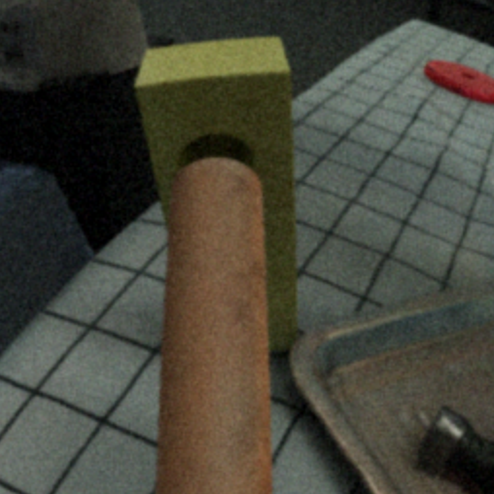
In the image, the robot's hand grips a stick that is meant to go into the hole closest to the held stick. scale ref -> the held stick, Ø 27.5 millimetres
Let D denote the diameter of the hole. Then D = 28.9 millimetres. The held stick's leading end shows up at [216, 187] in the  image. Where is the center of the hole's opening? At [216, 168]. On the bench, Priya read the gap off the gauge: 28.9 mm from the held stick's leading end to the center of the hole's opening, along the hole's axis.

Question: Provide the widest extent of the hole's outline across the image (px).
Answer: 83 px

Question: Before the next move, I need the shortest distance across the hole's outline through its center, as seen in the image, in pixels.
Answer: 66 px

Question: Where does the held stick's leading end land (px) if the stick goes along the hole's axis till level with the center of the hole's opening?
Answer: [216, 147]

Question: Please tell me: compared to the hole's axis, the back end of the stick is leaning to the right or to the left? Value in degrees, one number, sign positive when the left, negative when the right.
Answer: 0

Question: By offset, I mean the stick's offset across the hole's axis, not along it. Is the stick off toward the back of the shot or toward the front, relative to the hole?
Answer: Toward the front

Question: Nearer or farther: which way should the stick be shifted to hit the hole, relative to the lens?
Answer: Farther

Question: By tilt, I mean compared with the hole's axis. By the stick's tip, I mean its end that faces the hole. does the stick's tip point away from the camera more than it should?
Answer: no
